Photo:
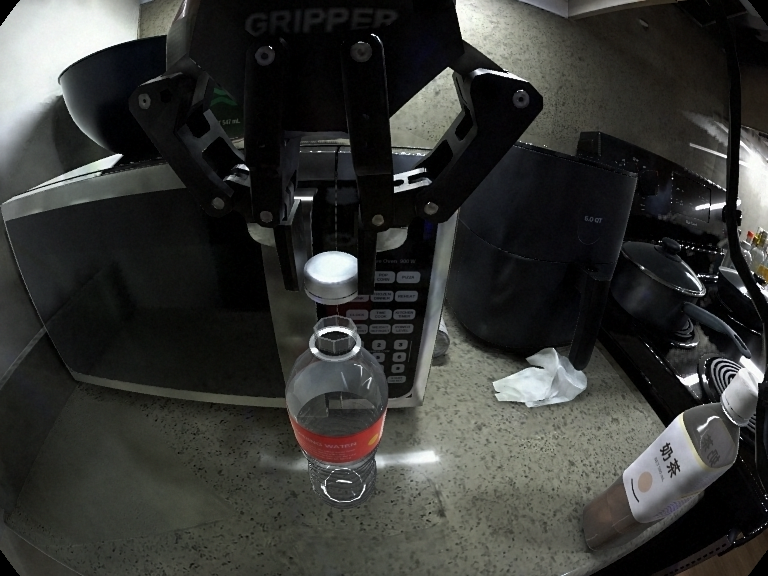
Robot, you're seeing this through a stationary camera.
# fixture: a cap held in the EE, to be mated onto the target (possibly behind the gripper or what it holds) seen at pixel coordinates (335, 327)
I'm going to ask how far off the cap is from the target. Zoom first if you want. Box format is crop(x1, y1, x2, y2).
crop(280, 250, 410, 380)
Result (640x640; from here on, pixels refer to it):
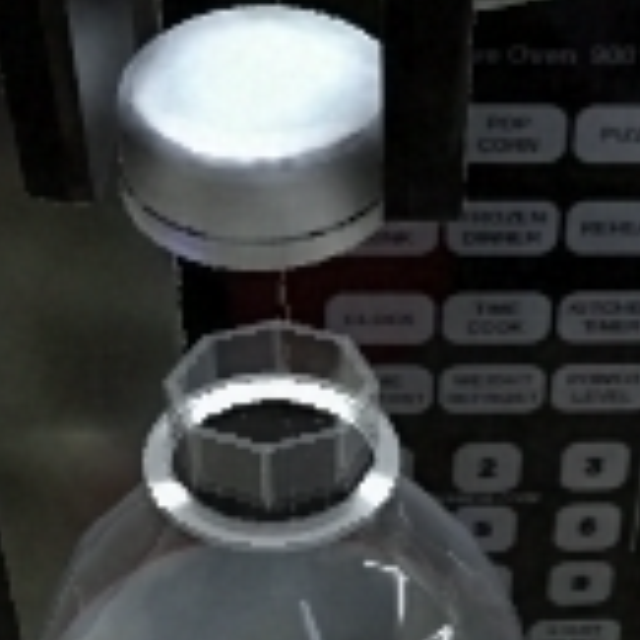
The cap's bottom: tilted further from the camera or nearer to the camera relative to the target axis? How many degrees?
further, 8 degrees
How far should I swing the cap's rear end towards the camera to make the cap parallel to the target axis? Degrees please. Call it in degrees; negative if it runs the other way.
-8
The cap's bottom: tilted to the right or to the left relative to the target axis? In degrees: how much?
right, 1 degree
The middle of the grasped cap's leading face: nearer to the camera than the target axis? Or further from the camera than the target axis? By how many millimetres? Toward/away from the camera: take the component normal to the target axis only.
0 mm
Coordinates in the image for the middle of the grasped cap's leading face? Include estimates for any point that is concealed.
(262, 176)
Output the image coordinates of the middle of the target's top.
(271, 382)
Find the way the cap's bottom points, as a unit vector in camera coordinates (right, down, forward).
[-0.05, 0.77, 0.63]
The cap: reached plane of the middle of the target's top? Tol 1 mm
no
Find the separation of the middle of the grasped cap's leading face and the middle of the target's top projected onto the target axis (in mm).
26 mm
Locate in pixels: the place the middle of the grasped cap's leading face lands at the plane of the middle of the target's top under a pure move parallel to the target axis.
(269, 383)
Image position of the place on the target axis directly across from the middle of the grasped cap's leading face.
(263, 175)
